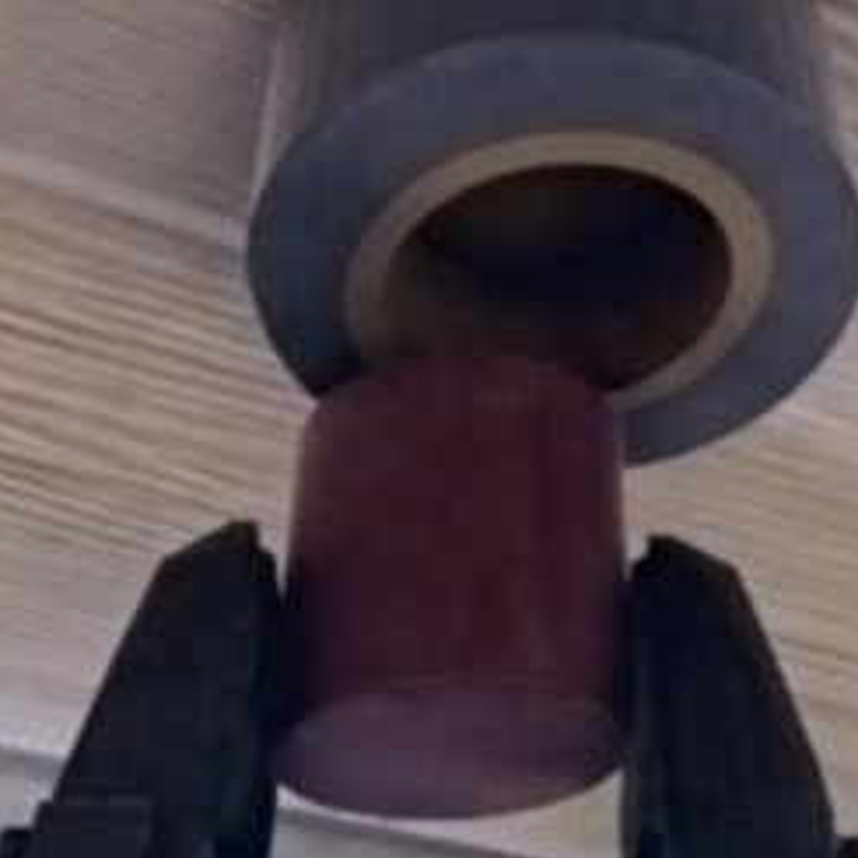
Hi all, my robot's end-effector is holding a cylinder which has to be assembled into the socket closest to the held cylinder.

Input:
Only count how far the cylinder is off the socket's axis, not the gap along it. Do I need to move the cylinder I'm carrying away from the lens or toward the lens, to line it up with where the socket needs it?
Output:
I need to move it toward the lens.

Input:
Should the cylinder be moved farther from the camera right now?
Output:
No

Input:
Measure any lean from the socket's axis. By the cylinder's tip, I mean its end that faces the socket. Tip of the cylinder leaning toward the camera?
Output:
Yes

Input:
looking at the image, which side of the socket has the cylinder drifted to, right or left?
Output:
left
